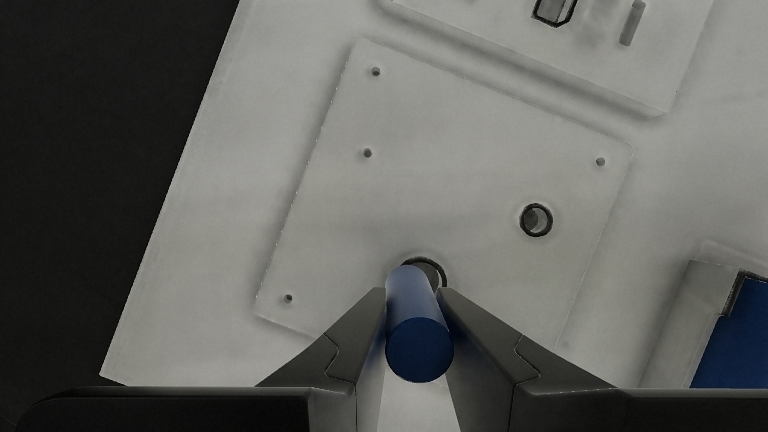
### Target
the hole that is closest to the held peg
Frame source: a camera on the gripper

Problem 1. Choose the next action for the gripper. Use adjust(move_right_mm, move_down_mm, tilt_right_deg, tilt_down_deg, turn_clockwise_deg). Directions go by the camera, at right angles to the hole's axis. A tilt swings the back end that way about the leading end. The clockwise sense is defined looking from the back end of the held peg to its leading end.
adjust(5.2, 0.8, 1, -4, 0)
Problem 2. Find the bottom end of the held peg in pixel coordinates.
(407, 285)
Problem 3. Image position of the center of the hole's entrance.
(419, 284)
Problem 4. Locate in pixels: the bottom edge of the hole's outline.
(419, 307)
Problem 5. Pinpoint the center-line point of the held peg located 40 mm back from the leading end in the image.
(416, 334)
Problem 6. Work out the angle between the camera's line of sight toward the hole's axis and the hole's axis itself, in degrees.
14°
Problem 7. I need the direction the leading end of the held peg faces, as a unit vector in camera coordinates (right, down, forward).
[0.01, -0.11, 0.99]
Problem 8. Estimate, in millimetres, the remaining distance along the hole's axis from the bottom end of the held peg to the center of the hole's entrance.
Can't tell exactly from nearly end-on: about 0 to 14 mm. A side view would settle it.
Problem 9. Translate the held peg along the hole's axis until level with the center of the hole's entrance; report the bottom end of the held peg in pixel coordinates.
(405, 282)
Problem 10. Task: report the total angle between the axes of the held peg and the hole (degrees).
5°
